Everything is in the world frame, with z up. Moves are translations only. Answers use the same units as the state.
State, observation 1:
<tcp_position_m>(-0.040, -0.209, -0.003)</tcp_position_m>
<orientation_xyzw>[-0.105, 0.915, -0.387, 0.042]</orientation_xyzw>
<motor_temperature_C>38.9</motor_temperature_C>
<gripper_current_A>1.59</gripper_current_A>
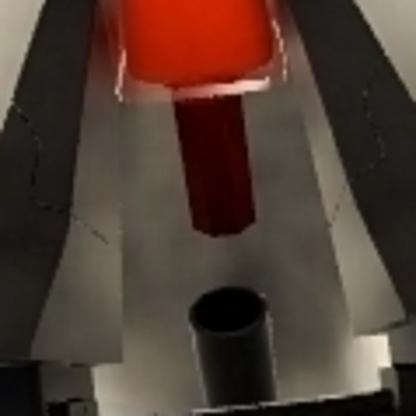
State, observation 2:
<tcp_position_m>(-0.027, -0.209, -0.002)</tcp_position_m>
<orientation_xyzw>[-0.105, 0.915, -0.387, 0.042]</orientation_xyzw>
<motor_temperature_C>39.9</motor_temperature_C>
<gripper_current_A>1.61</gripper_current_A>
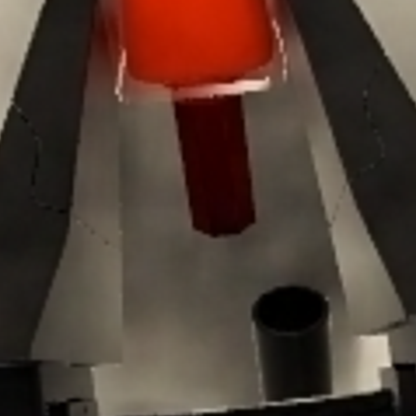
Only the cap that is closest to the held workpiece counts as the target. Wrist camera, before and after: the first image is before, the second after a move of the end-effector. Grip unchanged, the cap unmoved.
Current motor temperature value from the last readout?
39.9 C
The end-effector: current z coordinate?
-0.002
